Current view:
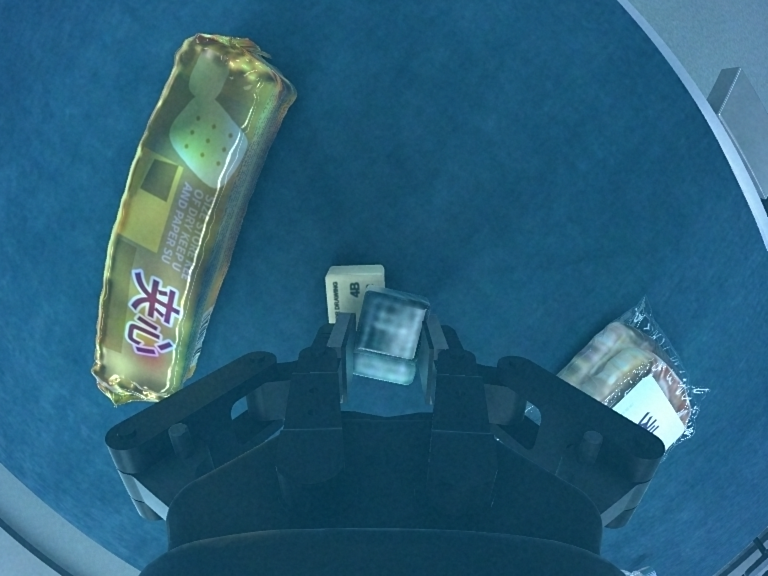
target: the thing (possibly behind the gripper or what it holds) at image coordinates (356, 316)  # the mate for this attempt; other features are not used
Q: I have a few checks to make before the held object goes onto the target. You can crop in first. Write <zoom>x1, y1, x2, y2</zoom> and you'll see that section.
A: <zoom>260, 210, 490, 440</zoom>
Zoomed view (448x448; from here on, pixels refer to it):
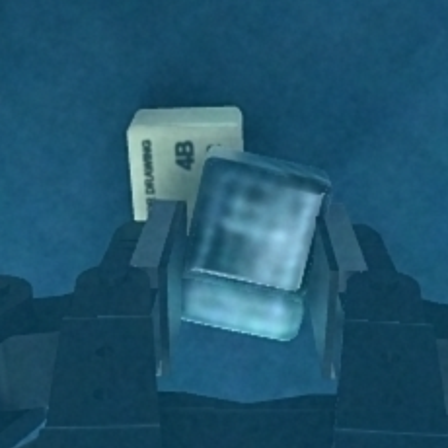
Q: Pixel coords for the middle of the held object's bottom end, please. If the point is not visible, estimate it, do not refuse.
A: (251, 231)
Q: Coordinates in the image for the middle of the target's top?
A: (187, 208)
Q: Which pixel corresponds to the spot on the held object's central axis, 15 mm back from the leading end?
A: (251, 252)
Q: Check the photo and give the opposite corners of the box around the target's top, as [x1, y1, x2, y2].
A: [126, 125, 244, 283]
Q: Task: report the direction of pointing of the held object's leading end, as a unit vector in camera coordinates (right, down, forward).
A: [0.01, -0.18, 0.98]
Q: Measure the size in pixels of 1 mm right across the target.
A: 4.3
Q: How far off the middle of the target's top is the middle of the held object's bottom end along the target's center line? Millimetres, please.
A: 6.1 mm
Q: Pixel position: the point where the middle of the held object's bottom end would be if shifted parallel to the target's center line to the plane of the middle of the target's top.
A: (250, 219)
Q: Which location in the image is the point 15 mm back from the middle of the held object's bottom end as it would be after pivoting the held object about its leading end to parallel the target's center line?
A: (251, 262)
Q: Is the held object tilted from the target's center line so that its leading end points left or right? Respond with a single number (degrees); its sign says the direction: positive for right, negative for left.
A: 1
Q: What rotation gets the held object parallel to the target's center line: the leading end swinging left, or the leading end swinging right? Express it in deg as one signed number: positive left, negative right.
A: 1
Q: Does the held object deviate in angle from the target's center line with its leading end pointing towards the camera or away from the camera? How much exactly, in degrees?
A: away, 9°
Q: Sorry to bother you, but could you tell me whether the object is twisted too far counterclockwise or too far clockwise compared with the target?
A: Clockwise
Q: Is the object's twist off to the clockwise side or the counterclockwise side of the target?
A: clockwise
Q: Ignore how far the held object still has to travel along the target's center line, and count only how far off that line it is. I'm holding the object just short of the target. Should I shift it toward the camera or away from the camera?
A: I should shift it toward the camera.
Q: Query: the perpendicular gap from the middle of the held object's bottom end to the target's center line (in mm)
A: 14.9 mm
